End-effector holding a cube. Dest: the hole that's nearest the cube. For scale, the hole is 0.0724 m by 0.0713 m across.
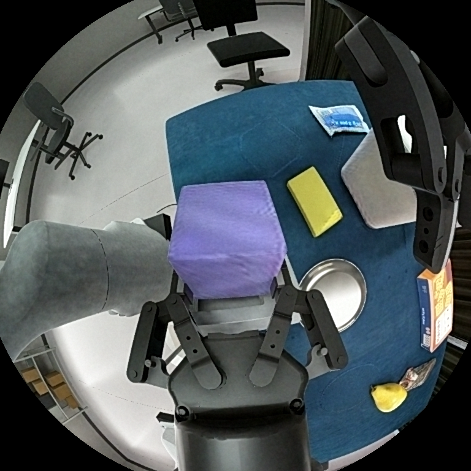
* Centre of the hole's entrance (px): (225, 278)
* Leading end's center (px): (229, 264)
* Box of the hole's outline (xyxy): [191, 251, 264, 311]
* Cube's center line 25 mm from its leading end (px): (228, 250)
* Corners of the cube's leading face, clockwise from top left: (197, 238), (259, 234), (270, 294), (194, 299)
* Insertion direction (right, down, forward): [0.05, 0.75, 0.66]
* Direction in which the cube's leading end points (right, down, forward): [0.02, 0.62, 0.78]
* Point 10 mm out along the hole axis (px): (224, 273)
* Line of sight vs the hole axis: 35°
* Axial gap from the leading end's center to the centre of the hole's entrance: 20 mm
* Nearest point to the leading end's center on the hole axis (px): (223, 267)
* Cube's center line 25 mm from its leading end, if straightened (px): (227, 246)
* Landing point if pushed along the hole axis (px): (231, 275)
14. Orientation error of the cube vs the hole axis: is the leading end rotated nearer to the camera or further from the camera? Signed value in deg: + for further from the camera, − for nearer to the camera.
10
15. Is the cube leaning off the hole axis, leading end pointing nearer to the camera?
No
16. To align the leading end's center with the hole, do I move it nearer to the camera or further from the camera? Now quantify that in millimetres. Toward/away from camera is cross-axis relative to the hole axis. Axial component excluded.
3 mm nearer
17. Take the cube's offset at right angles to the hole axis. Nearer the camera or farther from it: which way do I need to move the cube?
Nearer the camera.
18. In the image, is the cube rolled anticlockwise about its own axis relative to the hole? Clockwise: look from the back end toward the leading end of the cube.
No
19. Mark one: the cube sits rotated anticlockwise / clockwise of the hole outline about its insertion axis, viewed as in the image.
clockwise
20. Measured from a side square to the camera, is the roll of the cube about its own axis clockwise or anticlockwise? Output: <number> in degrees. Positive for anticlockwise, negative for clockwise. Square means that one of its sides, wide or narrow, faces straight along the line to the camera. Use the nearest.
-2
